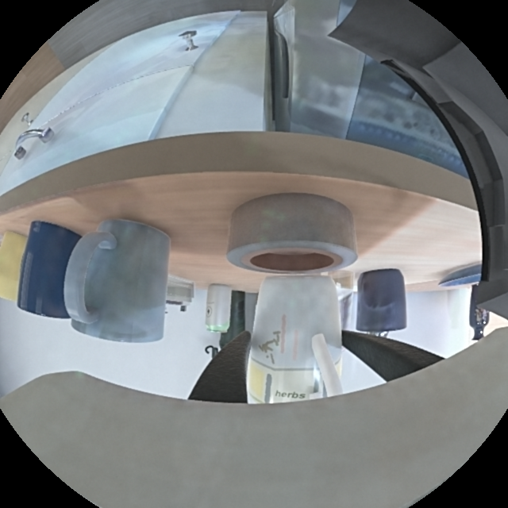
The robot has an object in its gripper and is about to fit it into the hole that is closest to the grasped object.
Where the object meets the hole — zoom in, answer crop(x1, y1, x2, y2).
crop(120, 190, 380, 450)
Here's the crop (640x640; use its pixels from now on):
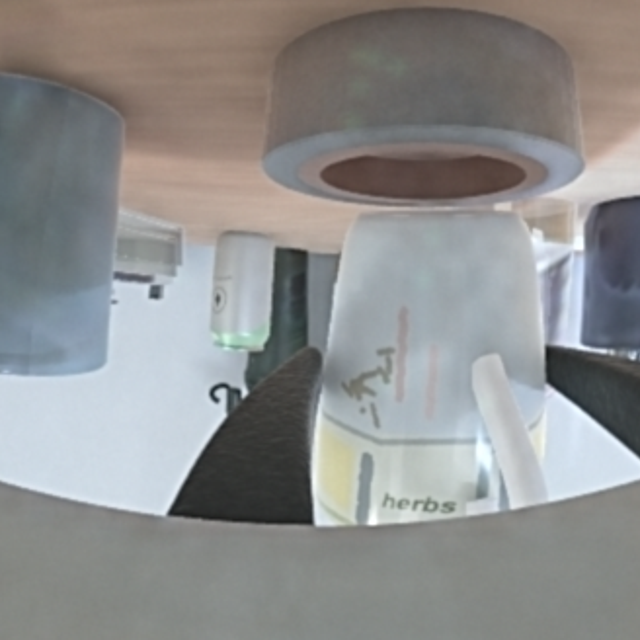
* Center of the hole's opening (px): (423, 180)
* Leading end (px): (438, 212)
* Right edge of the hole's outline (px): (525, 179)
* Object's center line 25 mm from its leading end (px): (437, 298)
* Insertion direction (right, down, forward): [0.05, -0.96, 0.27]
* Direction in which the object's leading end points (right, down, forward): [0.00, -1.00, 0.07]
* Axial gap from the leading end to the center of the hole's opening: 7.7 mm
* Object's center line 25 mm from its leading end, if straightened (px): (437, 300)
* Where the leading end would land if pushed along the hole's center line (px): (438, 186)
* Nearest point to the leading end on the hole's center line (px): (422, 208)
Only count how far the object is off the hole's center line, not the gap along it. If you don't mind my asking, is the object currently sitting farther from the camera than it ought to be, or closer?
farther
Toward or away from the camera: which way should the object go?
Toward the camera
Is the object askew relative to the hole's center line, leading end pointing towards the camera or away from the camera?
Towards
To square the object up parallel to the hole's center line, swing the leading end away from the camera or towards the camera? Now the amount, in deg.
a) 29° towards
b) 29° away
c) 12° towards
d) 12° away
d
